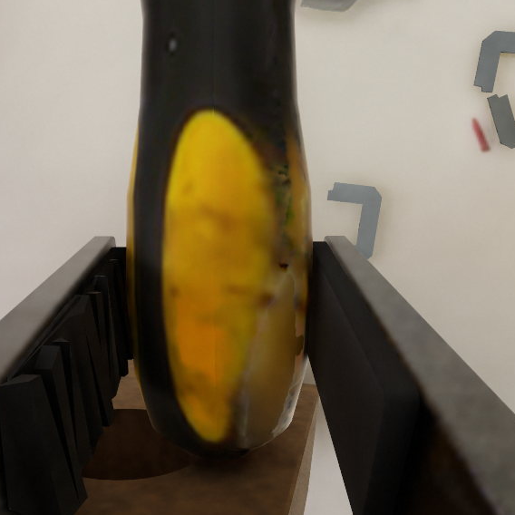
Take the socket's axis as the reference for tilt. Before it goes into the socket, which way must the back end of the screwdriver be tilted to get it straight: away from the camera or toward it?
The back end must be tilted 7° away from the camera.
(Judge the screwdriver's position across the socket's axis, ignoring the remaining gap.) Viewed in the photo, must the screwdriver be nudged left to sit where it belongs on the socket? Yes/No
Yes
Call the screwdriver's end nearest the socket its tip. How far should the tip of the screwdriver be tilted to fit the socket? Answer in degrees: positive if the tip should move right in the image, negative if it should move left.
-4°
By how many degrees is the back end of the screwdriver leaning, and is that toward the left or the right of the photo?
4°, toward the left.
